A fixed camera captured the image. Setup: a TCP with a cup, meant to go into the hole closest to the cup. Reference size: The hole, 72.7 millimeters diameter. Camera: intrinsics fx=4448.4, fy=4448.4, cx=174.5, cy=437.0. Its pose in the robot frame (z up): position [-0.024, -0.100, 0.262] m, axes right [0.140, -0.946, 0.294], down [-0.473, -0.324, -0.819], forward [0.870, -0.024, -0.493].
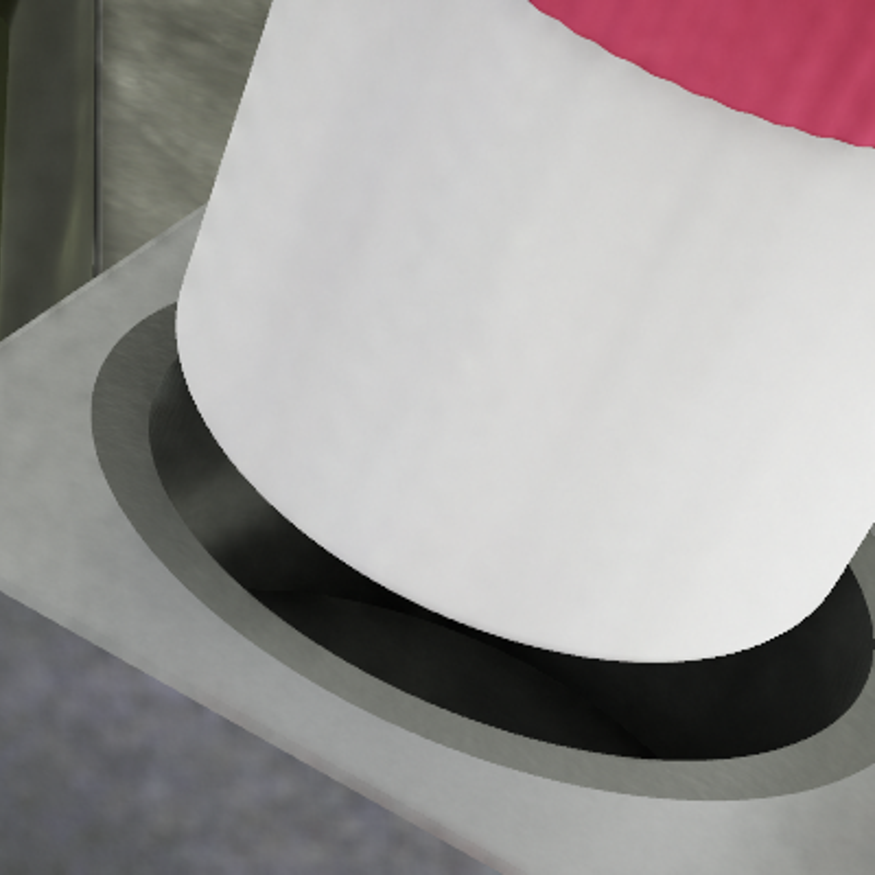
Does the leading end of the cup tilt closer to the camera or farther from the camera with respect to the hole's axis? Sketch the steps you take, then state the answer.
If it were straight, the cup would be seen about 62° from end-on
It's seen about 57° from end-on
Its upper end leans 62 - 57 = 5° closer to the camera, so its leading end points farther from the camera
So: farther
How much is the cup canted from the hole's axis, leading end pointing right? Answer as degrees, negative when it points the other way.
-2
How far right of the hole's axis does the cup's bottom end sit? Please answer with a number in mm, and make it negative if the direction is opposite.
-3.8
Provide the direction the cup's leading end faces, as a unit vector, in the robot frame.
[0.10, 0.03, -0.99]
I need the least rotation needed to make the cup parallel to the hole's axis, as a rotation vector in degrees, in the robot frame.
[-2, 6, 0]
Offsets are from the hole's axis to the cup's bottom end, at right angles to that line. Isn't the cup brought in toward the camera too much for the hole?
No
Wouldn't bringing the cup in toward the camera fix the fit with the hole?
Yes
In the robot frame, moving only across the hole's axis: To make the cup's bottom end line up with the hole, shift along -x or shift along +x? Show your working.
Move right ≈ 3.8 mm, along [-0.11, -0.99, 0.00]
Move farther from the camera ≈ -4.8 mm, along [0.99, -0.11, 0.00]
x: 3.8 × -0.11 + -4.8 × 0.99 = -5.2 mm
So: -x
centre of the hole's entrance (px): [514, 521]
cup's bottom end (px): [510, 426]
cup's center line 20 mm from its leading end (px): [586, 262]
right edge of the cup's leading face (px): [837, 572]
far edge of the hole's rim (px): [577, 361]
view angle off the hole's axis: 61 deg
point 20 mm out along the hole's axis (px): [585, 347]
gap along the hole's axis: 6.8 mm
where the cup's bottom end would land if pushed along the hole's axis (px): [486, 484]
